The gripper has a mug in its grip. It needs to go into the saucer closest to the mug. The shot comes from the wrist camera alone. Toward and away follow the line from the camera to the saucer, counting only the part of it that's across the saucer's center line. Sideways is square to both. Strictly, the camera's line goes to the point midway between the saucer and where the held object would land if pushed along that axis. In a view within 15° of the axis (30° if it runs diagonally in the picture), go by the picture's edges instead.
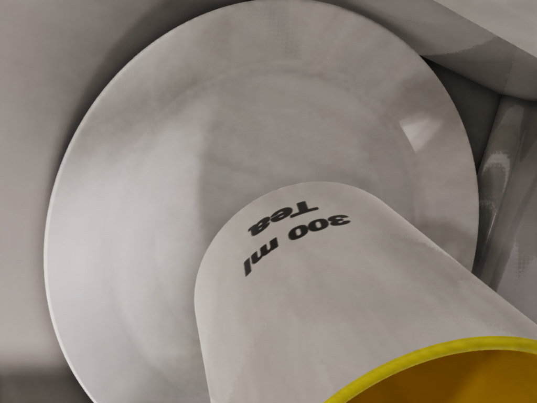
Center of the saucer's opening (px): [299, 245]
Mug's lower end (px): [307, 287]
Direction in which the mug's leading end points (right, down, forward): [-0.22, -0.34, 0.92]
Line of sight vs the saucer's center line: 31 deg
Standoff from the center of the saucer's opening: 26.6 mm
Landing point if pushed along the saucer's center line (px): [275, 268]
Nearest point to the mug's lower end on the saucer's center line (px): [333, 262]
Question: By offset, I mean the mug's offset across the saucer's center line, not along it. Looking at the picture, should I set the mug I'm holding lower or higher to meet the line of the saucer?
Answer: higher
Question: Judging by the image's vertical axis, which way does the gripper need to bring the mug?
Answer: Up
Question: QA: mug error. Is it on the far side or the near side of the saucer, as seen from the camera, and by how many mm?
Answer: Near side, 4.4 mm
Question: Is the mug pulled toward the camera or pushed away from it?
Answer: pulled
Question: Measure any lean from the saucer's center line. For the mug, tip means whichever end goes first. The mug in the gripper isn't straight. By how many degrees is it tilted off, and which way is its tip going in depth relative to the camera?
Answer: 4°, tip away from the camera
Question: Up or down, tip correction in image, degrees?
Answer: Down 14°
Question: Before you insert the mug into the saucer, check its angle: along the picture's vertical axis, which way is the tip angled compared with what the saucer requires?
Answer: Up
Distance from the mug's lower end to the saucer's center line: 13.1 mm
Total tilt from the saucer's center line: 15 deg
